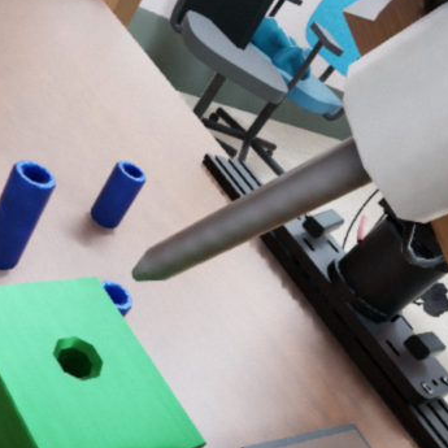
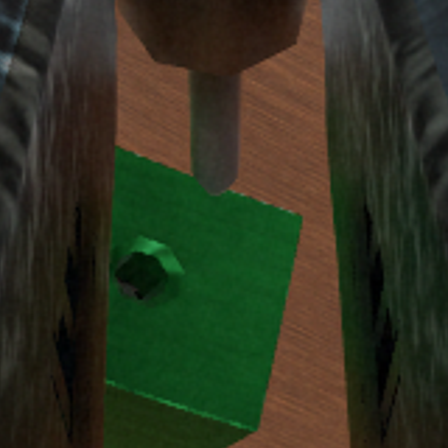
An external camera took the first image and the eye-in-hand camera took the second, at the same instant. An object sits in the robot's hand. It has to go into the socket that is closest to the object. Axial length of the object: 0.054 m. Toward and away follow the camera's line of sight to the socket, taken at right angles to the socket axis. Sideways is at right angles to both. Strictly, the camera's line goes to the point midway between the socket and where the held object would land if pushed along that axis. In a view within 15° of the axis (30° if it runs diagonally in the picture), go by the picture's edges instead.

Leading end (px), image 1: (135,275)
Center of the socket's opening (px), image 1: (78,358)
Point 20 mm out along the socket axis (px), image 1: (142,268)
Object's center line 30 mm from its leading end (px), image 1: (361,159)
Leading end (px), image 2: (215,188)
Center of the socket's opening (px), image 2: (145,272)
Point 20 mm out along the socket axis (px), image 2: (221,201)
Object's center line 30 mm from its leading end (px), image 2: (215,15)
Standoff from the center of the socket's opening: 19.5 mm
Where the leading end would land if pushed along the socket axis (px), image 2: (142,258)
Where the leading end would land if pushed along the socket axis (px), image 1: (73,363)
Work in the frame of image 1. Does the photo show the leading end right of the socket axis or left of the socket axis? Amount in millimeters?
Left, 0.2 mm
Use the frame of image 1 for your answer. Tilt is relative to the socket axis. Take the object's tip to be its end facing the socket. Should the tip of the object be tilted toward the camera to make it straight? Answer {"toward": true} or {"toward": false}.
{"toward": true}
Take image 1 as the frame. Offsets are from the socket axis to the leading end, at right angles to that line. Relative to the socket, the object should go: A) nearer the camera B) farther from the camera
B
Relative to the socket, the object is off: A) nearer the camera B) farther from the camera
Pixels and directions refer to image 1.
A
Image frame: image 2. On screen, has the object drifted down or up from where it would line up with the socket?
Up
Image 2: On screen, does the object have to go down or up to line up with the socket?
Down
